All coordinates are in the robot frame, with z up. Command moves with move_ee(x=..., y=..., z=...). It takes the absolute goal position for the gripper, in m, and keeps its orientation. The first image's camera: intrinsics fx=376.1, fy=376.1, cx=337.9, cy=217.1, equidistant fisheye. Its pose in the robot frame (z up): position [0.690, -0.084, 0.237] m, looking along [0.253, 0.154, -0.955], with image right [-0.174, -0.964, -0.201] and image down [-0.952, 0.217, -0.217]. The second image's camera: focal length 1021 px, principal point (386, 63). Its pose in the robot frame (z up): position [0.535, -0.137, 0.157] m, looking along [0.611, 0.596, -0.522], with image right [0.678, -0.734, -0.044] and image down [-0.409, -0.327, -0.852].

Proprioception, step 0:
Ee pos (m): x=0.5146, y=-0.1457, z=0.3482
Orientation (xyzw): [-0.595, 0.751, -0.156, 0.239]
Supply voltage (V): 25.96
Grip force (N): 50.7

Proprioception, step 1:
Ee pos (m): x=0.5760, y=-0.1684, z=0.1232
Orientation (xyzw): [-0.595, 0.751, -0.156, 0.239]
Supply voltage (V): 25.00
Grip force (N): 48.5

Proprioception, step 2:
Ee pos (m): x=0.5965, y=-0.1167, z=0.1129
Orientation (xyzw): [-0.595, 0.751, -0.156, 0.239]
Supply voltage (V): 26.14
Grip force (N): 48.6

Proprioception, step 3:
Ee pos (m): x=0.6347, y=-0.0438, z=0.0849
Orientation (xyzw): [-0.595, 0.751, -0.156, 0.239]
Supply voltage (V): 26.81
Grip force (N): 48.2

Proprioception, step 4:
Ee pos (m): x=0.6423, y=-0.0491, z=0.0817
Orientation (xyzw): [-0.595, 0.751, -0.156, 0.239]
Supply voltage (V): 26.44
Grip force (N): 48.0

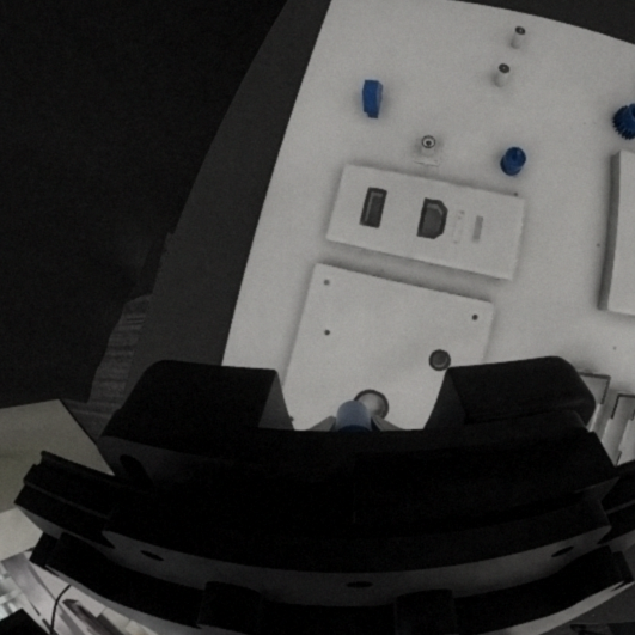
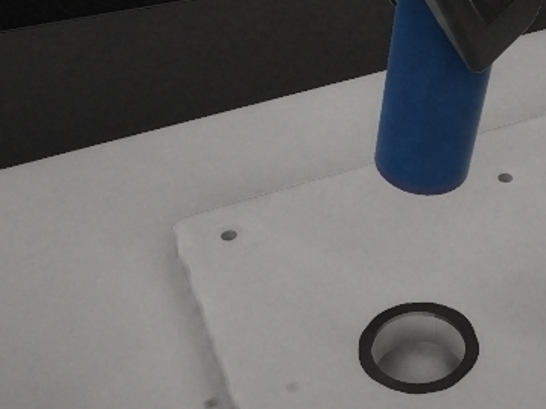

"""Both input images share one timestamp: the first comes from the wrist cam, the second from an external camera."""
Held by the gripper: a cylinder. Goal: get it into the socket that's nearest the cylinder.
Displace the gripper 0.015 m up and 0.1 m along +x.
move_ee(x=0.7423, y=-0.0491, z=0.0967)
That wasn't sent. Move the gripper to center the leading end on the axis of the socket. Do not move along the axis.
move_ee(x=0.6359, y=-0.0526, z=0.0817)
